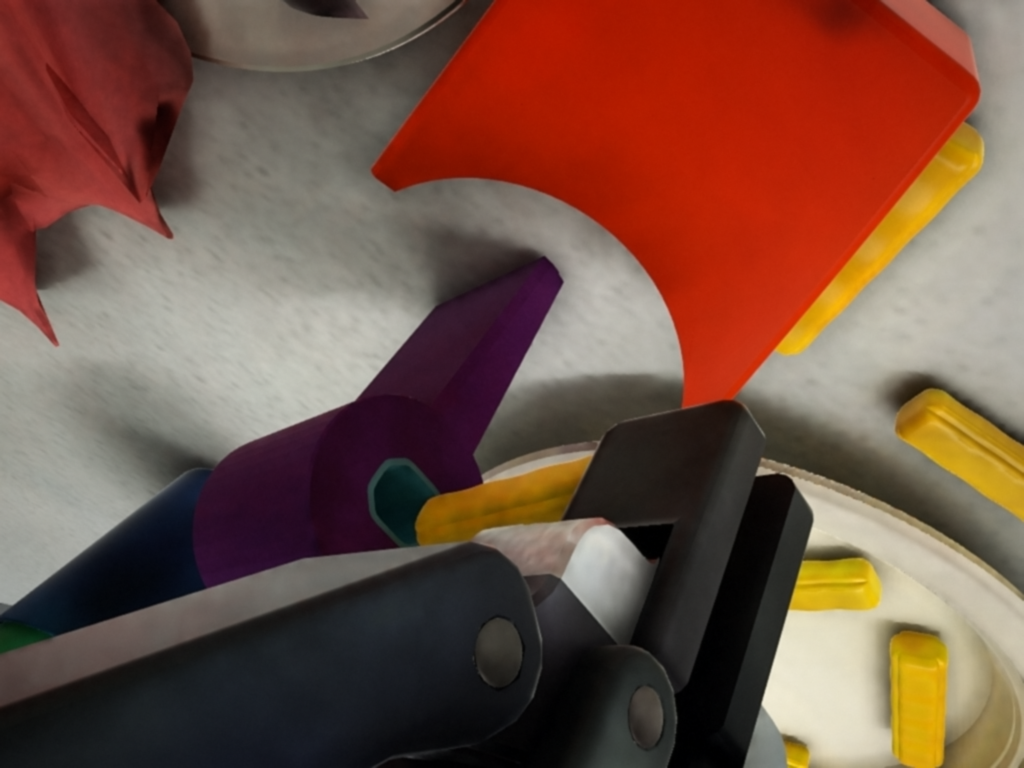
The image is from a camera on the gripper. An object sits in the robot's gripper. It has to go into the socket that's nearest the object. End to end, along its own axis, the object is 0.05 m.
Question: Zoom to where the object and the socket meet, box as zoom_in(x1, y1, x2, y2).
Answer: zoom_in(280, 410, 600, 730)
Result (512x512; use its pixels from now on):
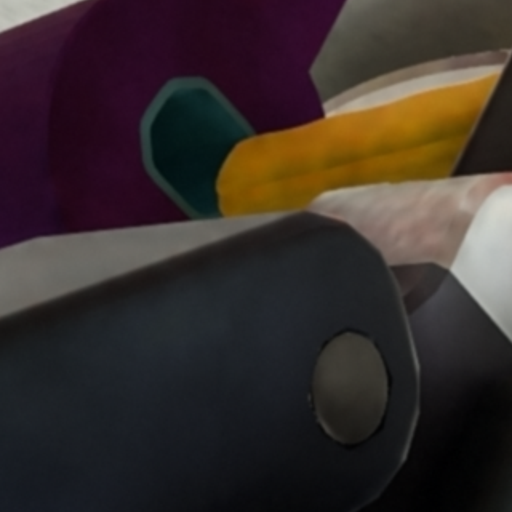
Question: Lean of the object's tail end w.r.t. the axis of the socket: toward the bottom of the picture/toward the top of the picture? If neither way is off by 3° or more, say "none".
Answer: none
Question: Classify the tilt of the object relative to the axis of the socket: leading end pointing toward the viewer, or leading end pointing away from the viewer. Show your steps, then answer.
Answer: Leading end at (250,203)
20 mm back along its center line: (399,167)
If it were straight, that would be at (389,175)
The difference has a component of 12.3 px away from the viewer
At about 7.17 px/mm, that's 12.3 / 7.17 = 1.7 mm
Its tail end leans asin(1.7 / 20) = 5° that way, so its leading end points toward the viewer
Final answer: Toward
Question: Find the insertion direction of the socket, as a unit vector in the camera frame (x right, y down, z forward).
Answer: [-0.71, 0.25, 0.66]
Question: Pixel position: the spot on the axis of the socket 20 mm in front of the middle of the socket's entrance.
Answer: (332,119)
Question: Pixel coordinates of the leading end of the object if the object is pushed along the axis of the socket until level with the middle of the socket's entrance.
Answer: (213,210)
